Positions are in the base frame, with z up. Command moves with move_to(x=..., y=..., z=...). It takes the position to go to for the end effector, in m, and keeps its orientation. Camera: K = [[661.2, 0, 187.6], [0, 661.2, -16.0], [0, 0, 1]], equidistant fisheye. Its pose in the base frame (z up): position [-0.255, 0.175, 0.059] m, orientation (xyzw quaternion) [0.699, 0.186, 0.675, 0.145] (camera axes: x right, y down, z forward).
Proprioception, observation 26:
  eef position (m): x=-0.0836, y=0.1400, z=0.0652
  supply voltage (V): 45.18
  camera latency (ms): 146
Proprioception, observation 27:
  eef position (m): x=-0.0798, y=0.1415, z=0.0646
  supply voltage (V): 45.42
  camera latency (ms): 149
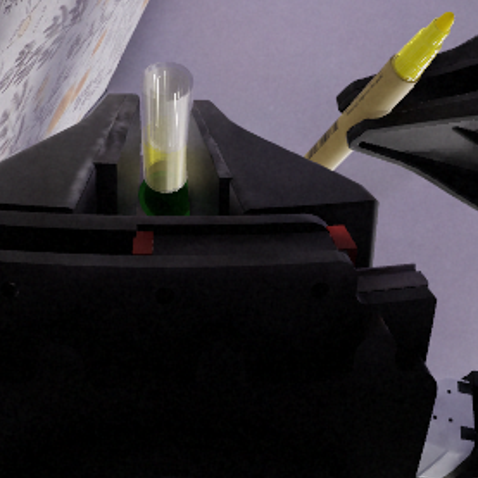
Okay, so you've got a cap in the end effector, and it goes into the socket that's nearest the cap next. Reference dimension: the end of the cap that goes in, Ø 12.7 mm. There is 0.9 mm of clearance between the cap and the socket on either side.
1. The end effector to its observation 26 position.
move_to(x=-0.0836, y=0.1400, z=0.0652)
